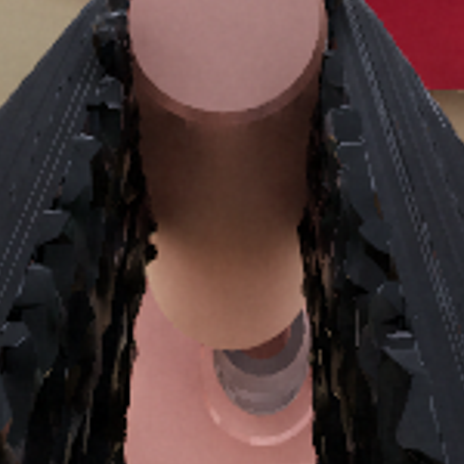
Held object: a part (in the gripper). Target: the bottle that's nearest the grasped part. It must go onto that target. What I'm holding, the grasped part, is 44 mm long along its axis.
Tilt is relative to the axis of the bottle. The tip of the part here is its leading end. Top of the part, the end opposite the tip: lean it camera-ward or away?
Away

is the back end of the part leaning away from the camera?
no

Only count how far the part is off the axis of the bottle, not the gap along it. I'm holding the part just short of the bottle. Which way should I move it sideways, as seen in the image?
Right.

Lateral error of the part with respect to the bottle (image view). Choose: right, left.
Left

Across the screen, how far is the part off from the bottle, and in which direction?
3.0 mm to the left

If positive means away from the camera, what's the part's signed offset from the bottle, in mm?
-1.6 mm
